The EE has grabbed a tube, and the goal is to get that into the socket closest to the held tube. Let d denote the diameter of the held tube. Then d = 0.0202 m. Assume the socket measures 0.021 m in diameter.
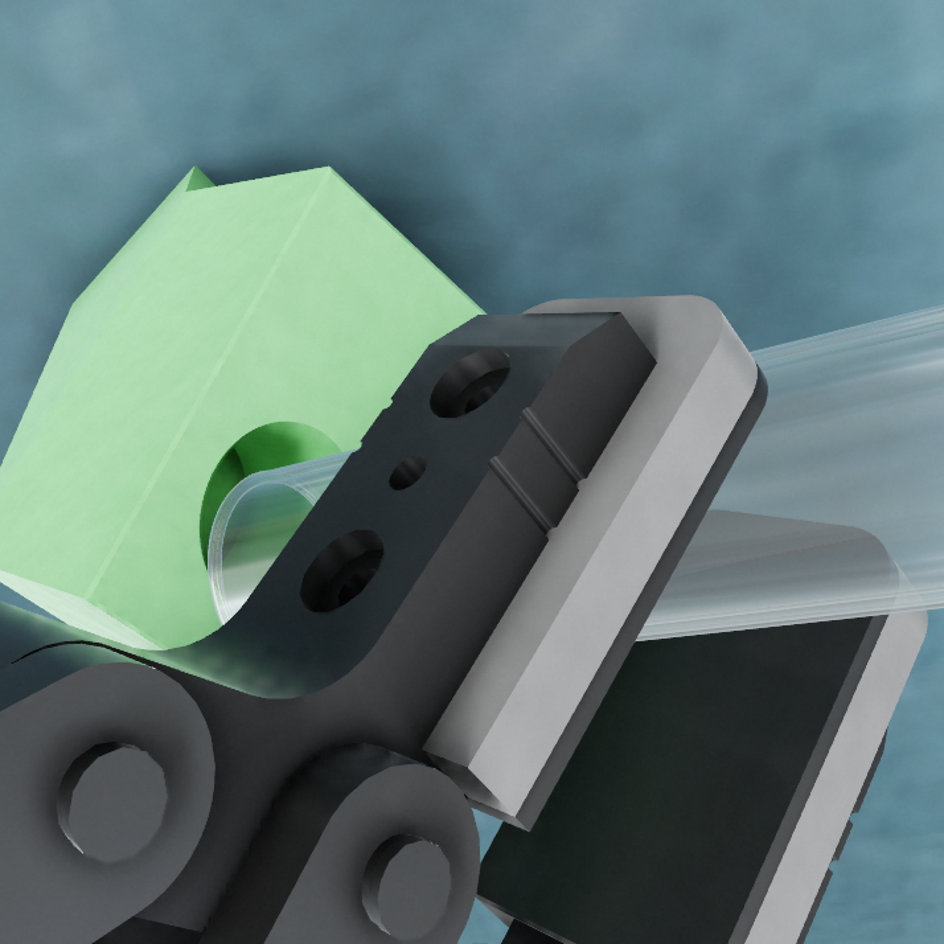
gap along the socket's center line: 8.2 mm
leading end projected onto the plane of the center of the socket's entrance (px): [233, 562]
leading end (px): [279, 573]
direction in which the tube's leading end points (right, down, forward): [-0.72, 0.27, 0.63]
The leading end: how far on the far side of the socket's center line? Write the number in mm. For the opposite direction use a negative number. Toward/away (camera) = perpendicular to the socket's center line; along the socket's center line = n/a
-5.2
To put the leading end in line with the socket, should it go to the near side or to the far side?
far side
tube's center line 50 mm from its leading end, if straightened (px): [700, 675]
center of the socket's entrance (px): [283, 520]
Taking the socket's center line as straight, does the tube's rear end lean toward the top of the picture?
yes
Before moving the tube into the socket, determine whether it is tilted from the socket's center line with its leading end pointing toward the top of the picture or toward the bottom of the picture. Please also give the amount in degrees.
down, 16.4°
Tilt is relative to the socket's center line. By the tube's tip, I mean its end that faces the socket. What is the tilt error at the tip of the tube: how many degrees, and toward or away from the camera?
9.3° toward the camera
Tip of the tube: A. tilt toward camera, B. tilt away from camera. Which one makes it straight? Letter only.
B
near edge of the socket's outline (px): [202, 502]
